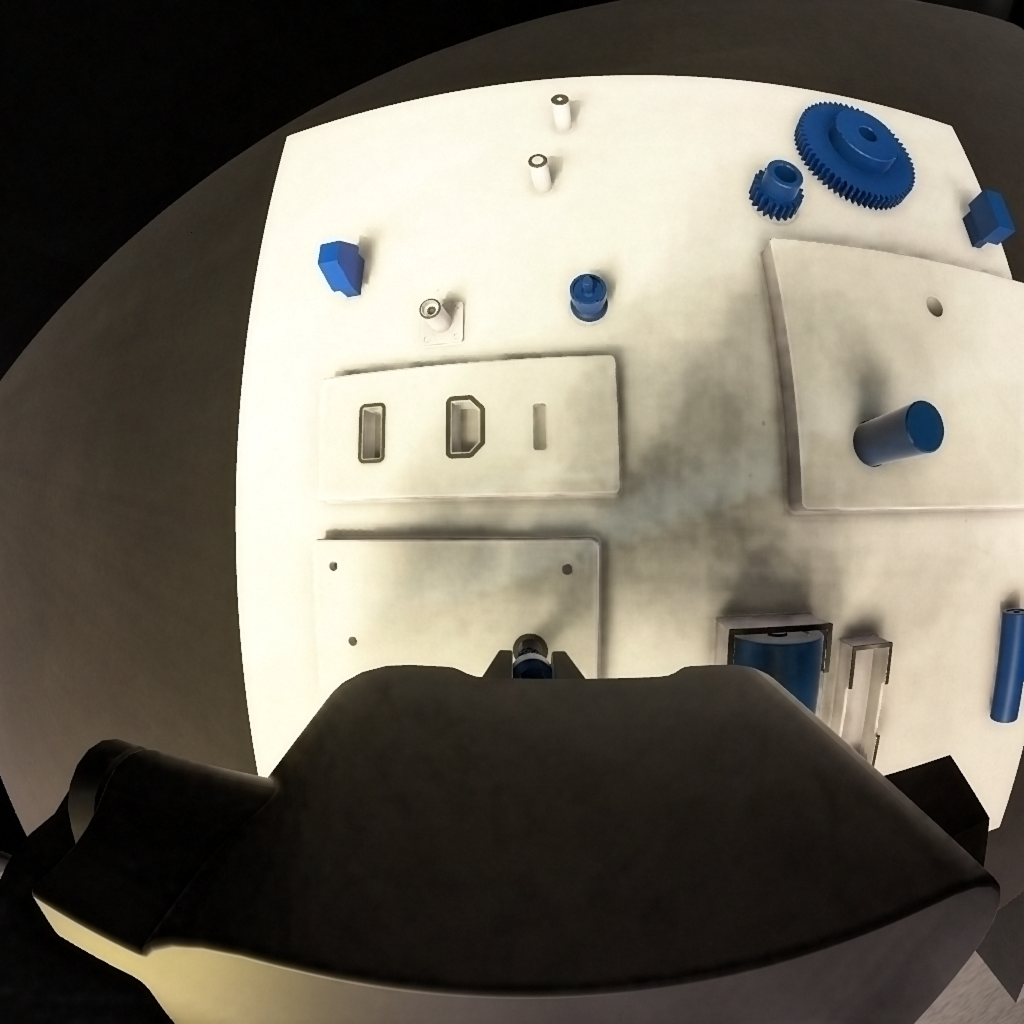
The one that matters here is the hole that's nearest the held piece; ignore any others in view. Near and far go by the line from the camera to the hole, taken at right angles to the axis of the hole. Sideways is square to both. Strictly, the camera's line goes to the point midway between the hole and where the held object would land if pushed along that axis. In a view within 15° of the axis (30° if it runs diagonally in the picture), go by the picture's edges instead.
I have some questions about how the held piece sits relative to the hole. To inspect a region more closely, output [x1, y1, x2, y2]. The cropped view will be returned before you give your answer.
[470, 620, 570, 720]
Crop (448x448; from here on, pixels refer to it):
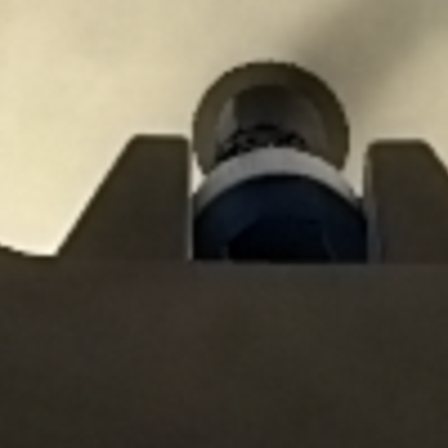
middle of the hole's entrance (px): (270, 137)
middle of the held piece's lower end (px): (264, 172)
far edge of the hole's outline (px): (244, 184)
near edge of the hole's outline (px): (296, 90)
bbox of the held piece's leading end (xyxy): [211, 121, 316, 222]
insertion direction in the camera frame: [0.17, 0.02, 0.98]
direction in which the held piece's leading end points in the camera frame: [0.00, 0.07, 1.00]
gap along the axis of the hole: 4.7 mm
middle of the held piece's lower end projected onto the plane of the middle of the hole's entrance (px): (272, 157)
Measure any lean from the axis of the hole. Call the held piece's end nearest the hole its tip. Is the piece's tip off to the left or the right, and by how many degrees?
The left, 8°
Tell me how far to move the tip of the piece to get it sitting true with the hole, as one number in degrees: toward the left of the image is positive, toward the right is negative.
-8°
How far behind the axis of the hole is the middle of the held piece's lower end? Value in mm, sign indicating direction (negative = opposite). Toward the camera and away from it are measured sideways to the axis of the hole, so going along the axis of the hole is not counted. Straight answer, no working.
1.3
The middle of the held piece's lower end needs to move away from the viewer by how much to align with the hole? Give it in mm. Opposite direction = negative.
-1.3
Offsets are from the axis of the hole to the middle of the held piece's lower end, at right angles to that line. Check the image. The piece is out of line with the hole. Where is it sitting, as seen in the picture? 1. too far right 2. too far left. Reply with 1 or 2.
1
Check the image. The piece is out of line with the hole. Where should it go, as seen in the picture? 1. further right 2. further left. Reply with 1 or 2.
2
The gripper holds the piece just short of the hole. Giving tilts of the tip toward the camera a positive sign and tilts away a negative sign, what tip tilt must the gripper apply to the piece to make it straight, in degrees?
+7°
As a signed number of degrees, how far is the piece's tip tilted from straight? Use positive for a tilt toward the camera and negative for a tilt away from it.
-7°
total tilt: 10 degrees
